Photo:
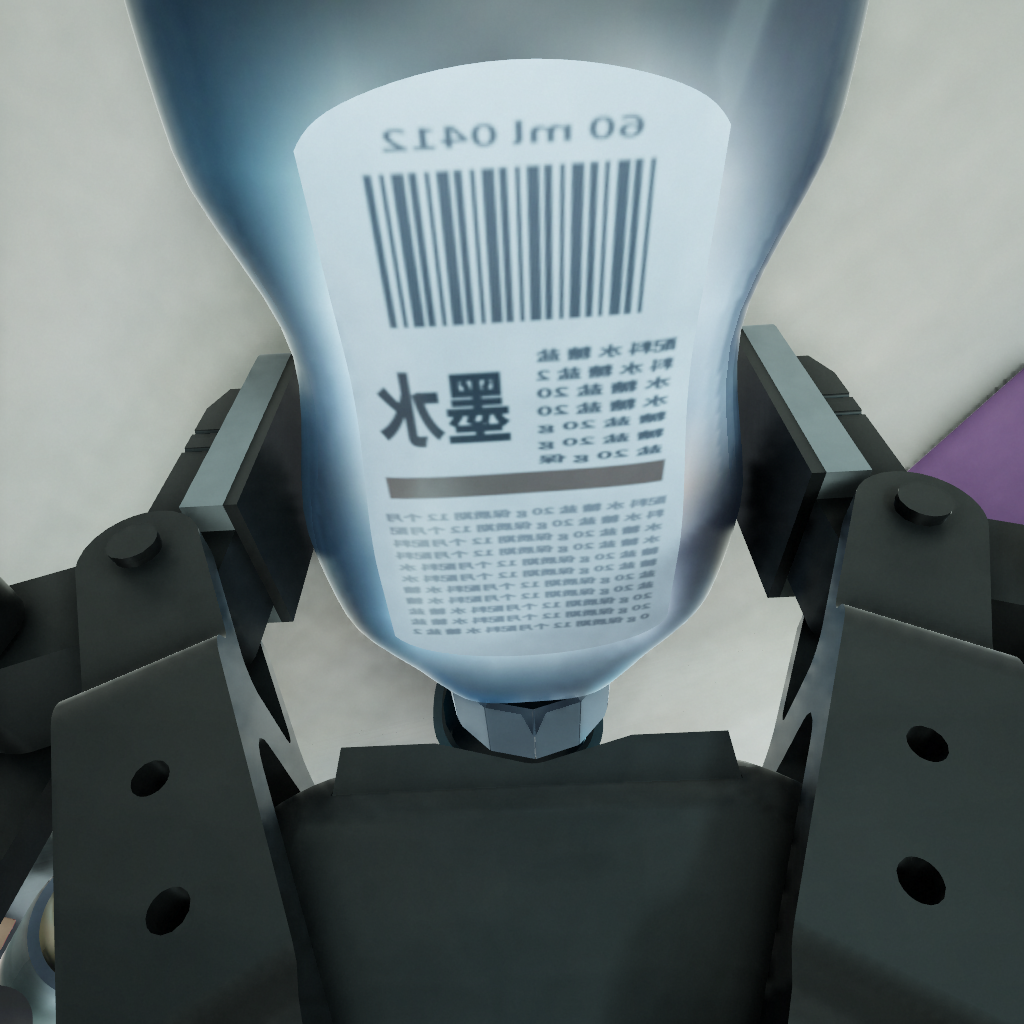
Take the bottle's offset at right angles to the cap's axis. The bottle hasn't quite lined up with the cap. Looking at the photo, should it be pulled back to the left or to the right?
It should be pulled back to the left.
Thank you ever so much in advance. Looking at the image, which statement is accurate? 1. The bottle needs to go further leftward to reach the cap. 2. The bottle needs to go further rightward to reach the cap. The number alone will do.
1
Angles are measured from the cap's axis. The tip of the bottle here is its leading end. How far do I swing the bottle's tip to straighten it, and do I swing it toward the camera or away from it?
6°, toward the camera
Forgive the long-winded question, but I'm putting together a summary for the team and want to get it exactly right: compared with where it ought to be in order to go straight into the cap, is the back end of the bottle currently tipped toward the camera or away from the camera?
Toward
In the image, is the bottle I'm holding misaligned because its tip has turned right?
Yes
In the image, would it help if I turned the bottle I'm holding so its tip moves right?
No
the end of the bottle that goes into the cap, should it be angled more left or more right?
left
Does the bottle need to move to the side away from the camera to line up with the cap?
Yes
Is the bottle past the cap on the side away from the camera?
No
